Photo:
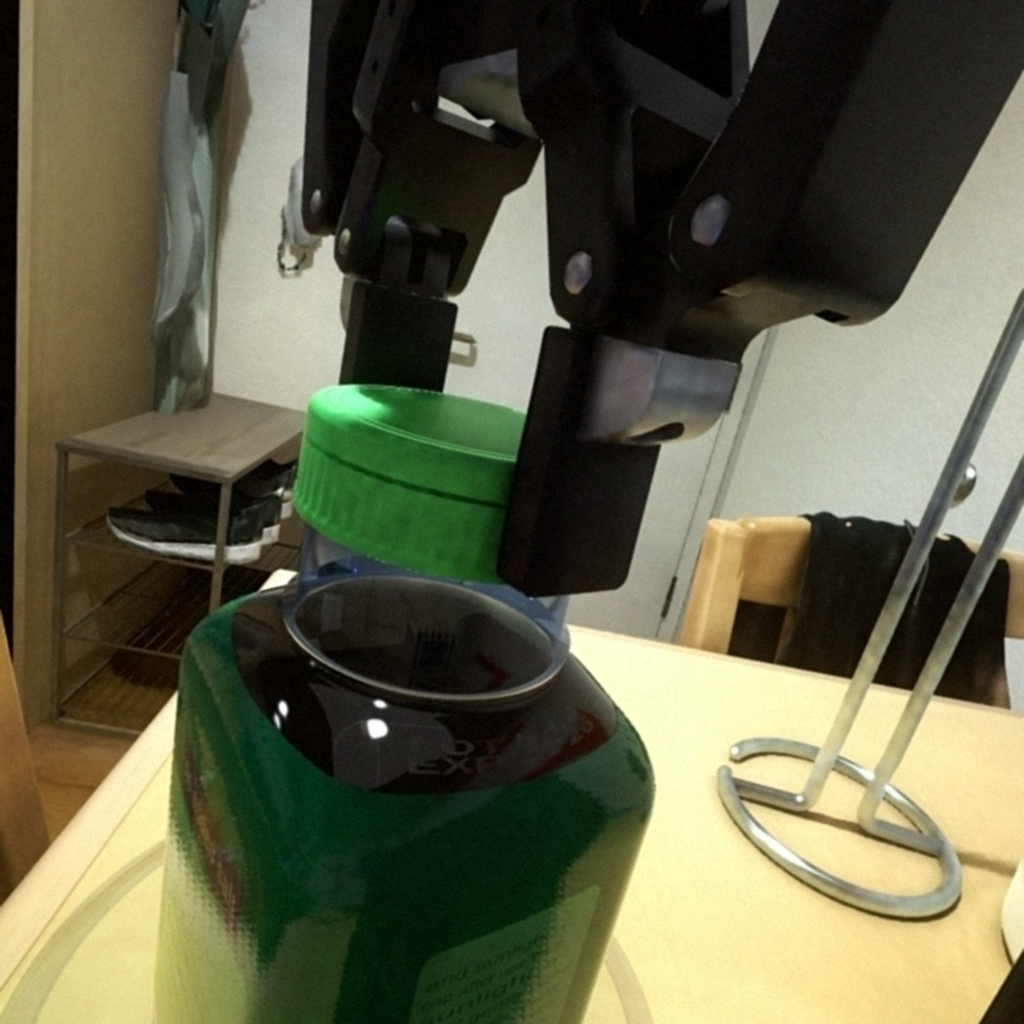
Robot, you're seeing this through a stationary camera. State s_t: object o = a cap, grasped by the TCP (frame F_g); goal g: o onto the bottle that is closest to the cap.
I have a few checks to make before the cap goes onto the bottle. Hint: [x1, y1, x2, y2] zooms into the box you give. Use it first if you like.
[170, 220, 760, 810]
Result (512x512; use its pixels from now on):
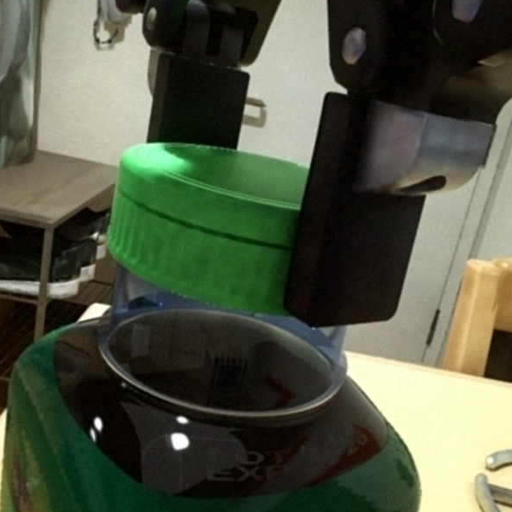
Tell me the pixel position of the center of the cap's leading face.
(247, 258)
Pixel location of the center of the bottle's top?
(227, 335)
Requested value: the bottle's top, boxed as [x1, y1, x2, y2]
[100, 285, 348, 405]
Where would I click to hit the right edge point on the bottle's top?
(348, 358)
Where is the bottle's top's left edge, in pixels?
(101, 311)
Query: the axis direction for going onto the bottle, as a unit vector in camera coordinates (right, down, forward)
[-0.21, 0.93, 0.29]
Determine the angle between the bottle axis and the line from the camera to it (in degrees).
64°
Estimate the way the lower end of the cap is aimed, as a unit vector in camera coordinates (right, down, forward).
[-0.21, 0.93, 0.29]
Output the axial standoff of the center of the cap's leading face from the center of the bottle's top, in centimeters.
1.86 cm
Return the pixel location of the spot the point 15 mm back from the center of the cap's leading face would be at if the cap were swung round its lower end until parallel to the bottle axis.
(260, 191)
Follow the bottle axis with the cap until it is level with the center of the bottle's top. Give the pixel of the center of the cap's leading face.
(231, 335)
